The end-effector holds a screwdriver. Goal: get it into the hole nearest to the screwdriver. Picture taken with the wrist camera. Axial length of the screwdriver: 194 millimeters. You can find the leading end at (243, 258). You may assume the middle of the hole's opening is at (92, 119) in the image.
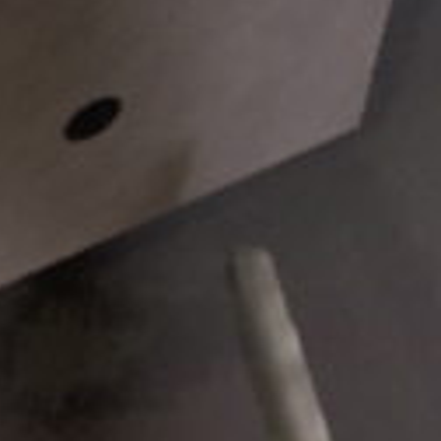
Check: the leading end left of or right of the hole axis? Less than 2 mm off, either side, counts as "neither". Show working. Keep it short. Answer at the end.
Leading end at (243, 258), hole at (92, 119)
Gap along the axis ≈ 18.2 mm
Pushed straight in, it lands at (134, 95)
Its miss has a component of 47.6 px right
Scale that way ≈ 11.68 px/mm
Offset = 47.6 / 11.68 = 4.1 mm
Final answer: right
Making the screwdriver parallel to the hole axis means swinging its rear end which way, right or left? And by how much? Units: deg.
right, 12 degrees
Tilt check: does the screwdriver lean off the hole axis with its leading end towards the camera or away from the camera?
away
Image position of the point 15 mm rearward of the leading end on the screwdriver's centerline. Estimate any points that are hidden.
(283, 387)
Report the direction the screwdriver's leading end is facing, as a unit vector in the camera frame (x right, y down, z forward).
[-0.18, -0.51, 0.84]
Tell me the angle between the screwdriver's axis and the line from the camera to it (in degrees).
44 degrees
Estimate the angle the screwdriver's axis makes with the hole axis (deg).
27 degrees
